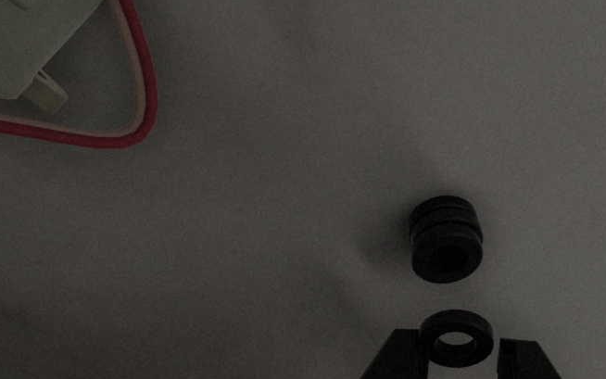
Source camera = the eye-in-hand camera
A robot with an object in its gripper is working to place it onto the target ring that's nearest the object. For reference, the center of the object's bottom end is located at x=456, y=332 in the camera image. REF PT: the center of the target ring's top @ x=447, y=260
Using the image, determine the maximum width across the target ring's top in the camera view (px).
72

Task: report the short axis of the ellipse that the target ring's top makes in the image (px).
50

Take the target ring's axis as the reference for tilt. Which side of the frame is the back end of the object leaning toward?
Left

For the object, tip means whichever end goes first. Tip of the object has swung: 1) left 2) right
2

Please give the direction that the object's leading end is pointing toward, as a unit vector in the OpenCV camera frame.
[0.01, -0.74, 0.68]

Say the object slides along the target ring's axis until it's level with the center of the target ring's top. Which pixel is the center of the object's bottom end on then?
x=443, y=277

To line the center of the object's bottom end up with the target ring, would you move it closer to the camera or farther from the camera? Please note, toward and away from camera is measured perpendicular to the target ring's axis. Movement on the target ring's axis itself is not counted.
Closer

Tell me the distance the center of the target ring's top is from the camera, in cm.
14.2 cm

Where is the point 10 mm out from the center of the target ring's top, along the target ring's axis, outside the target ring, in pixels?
x=461, y=317

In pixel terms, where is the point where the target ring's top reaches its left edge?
x=412, y=268

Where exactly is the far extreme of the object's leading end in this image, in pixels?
x=461, y=355
